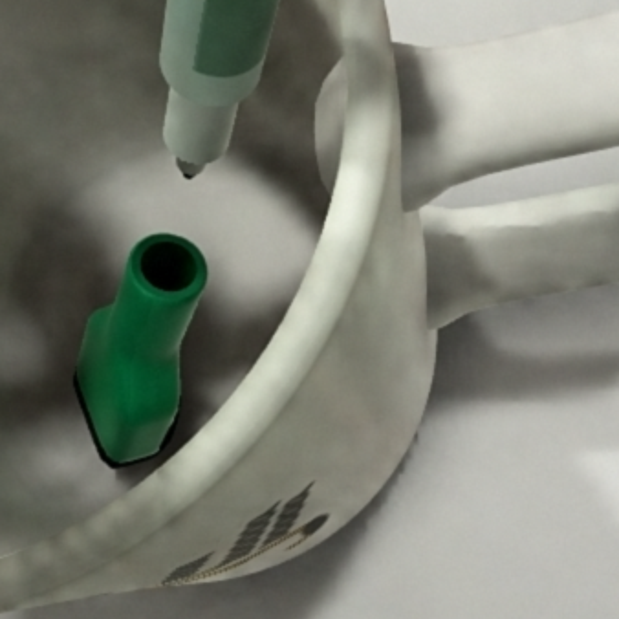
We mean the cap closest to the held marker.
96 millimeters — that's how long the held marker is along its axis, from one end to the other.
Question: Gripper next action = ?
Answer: Tilt the held marker's tail end 4° right and 4° farther from the camera, pivoting on its leading end. Shift the held marker 1.3 mm right and 1.1 mm farther from the camera. Then slide it straight in.
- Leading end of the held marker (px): (188, 176)
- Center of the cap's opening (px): (168, 266)
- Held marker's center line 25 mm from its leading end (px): (215, 41)
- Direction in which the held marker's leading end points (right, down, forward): [-0.21, 0.38, 0.90]
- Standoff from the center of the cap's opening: 21.4 mm
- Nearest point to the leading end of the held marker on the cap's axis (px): (202, 172)
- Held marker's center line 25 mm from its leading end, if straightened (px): (237, 32)
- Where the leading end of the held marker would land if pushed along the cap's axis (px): (156, 270)
